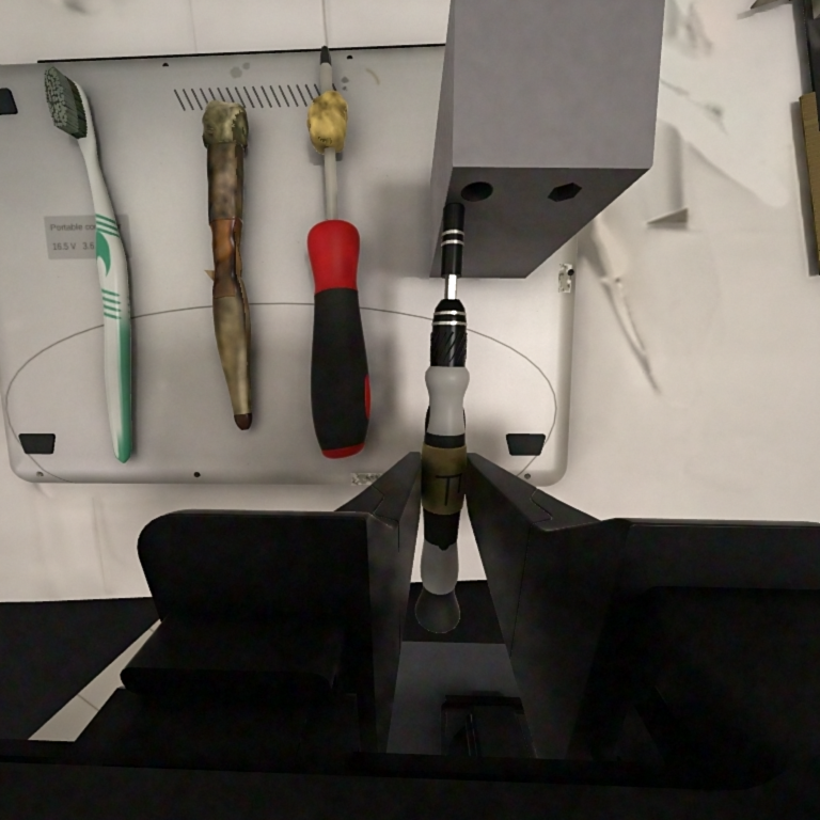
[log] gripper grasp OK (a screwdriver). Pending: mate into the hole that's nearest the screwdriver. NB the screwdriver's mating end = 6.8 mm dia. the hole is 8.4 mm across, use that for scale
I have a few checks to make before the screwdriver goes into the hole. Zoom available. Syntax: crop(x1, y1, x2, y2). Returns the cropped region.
crop(380, 140, 550, 310)
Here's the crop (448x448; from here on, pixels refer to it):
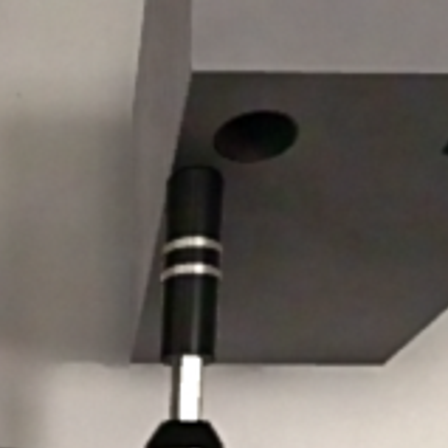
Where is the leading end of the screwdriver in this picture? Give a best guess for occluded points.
(195, 177)
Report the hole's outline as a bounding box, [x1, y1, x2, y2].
[216, 112, 295, 160]
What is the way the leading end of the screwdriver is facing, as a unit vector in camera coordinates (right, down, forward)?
[0.02, -0.98, -0.17]
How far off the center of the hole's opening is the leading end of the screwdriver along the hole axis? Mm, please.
1.6 mm
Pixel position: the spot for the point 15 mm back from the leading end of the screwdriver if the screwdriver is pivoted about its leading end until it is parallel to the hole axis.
(193, 316)
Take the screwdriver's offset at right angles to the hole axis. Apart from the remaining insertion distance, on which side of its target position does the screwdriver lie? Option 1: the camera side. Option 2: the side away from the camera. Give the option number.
2
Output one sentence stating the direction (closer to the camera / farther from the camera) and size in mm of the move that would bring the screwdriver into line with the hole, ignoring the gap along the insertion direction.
Move it 3.6 mm closer to the camera.
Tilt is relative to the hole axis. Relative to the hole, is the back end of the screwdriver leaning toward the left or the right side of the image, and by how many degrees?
Toward the left side, 2 degrees
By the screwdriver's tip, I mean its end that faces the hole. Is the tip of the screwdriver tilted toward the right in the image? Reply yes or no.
yes
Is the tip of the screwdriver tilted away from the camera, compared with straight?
No
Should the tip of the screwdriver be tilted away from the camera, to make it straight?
Yes
